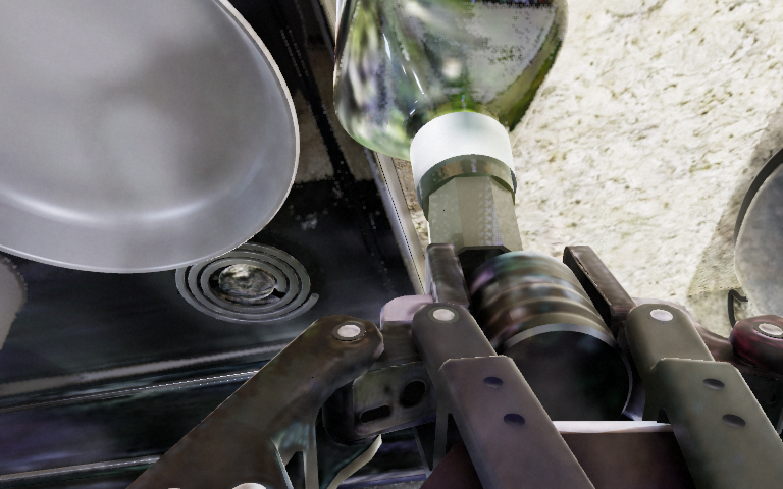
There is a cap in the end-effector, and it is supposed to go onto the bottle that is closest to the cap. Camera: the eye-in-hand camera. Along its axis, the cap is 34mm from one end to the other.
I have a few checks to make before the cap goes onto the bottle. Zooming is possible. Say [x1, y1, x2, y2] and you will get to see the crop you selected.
[330, 119, 700, 489]
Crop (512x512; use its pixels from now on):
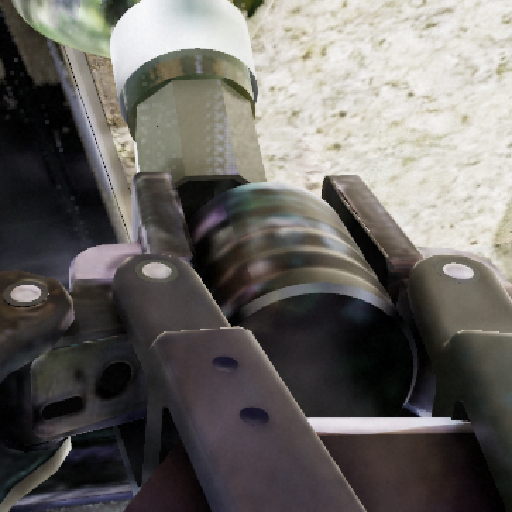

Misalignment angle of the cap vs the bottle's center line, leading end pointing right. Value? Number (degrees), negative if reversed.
-5

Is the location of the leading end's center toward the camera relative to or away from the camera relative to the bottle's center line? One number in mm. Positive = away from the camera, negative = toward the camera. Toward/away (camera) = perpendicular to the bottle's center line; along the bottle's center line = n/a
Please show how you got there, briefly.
Leading end at [261, 261], bottle at [205, 213]
Gap along the axis ≈ 18.5 mm
Pushed straight on, it lands at [245, 180]
Its miss has a component of 26.7 px toward the camera
Scale that way ≈ 3.15 px/mm
Offset = 26.7 / 3.15 = 8.5 mm
So: -8.5

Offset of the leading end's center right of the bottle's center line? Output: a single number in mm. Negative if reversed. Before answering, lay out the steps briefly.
Leading end at [261, 261], bottle at [205, 213]
Gap along the axis ≈ 18.5 mm
Pushed straight on, it lands at [245, 180]
Its miss has a component of 44.6 px right
Scale that way ≈ 5.24 px/mm
Offset = 44.6 / 5.24 = 8.5 mm
So: 8.5

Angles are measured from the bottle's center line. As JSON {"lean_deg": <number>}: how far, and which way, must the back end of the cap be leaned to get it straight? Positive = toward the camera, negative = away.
{"lean_deg": -26}

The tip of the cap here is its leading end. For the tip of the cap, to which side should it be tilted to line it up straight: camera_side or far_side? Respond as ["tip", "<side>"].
["tip", "camera_side"]
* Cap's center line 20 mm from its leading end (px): [286, 324]
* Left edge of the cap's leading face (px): [174, 278]
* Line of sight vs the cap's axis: 31°
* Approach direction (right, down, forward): [-0.03, -0.77, 0.64]
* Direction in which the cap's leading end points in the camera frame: [-0.02, -0.40, 0.92]
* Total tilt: 27°
